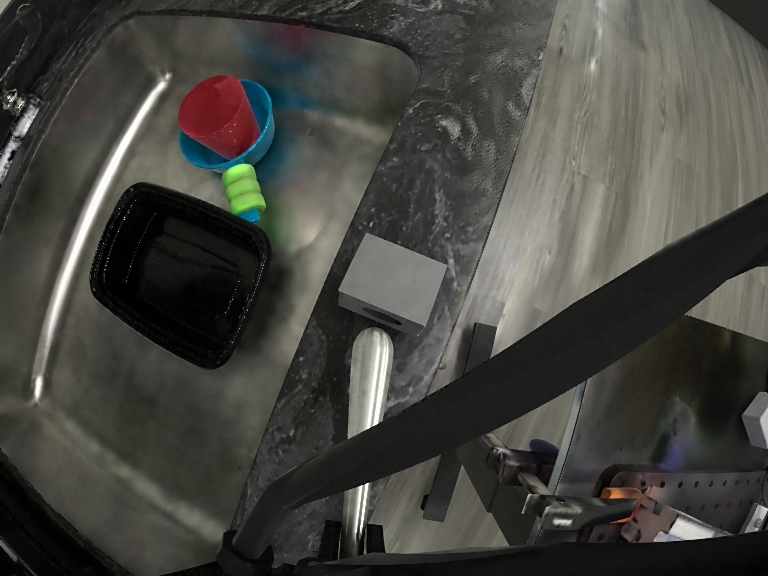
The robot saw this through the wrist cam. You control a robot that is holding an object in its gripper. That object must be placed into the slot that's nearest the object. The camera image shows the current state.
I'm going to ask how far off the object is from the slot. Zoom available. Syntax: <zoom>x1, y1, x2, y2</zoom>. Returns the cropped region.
<zoom>270, 280, 430, 440</zoom>
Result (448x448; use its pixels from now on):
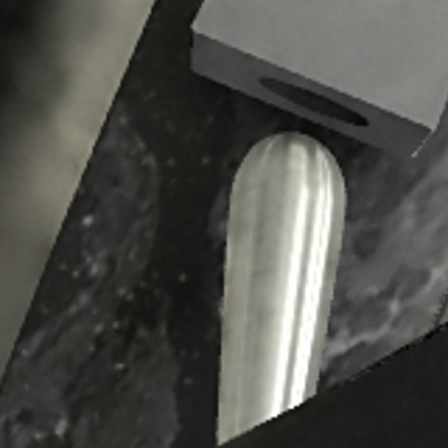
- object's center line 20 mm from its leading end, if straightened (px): [253, 232]
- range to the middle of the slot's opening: 19.4 cm
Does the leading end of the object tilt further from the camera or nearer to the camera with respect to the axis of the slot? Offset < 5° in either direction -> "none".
further
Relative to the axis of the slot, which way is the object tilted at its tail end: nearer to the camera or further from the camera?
nearer
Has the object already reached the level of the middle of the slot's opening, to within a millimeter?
no
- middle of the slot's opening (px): [313, 102]
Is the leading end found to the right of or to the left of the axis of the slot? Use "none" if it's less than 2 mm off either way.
none
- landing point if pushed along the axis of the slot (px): [311, 97]
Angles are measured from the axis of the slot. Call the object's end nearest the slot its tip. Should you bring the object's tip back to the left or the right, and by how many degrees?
The right, 15.0°
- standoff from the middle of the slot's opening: 7.5 mm
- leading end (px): [295, 133]
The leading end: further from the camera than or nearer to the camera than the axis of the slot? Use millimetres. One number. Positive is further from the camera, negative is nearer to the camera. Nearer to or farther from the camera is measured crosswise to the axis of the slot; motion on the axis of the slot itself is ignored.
-2.1
